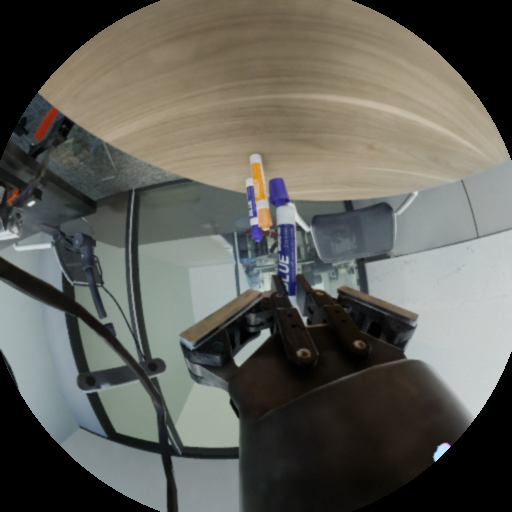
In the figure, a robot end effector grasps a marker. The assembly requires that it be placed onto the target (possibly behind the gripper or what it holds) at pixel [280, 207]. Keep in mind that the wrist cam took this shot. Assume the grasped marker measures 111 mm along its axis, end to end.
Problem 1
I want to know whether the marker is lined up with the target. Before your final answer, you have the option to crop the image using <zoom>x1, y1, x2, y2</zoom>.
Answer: <zoom>230, 160, 330, 260</zoom>
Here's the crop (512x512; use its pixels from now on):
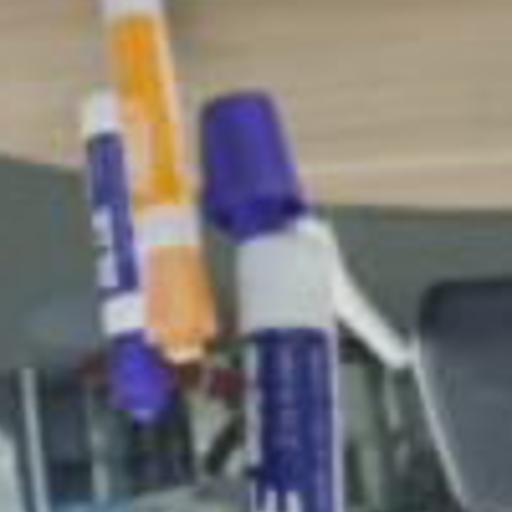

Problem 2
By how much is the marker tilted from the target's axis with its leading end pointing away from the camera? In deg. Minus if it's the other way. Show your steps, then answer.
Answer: If it were straight, the marker would be seen about 70° from end-on
It's seen about 68° from end-on
Its back end leans 70 - 68 = 2° closer to the camera, so its leading end points farther from the camera
Answer: 2

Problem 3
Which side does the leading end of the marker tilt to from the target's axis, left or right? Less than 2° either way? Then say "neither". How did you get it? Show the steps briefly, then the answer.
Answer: Leading end at (283, 249)
30 mm back along its center line: (289, 407)
If it were straight, that would be at (310, 406)
The difference has a component of 20.4 px left
At about 5.59 px/mm, that's 20.4 / 5.59 = 3.6 mm
Its back end leans asin(3.6 / 30) = 7° that way, so its leading end points right
Answer: Right
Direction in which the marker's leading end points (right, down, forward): [0.00, -0.99, 0.13]
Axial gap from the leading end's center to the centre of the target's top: 2.2 mm
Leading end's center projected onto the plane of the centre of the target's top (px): (282, 238)
